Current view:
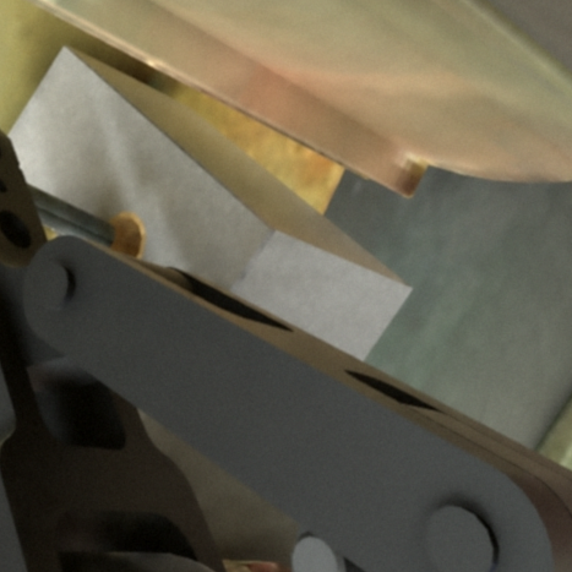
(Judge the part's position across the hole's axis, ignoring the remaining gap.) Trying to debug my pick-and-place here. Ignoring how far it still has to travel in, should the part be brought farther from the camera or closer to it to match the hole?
Closer
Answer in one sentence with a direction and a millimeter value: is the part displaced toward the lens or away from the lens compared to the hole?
It is displaced 5 mm away from the lens.
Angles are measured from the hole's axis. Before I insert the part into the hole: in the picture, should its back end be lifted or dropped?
Dropped
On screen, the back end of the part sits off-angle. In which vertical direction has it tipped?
Up
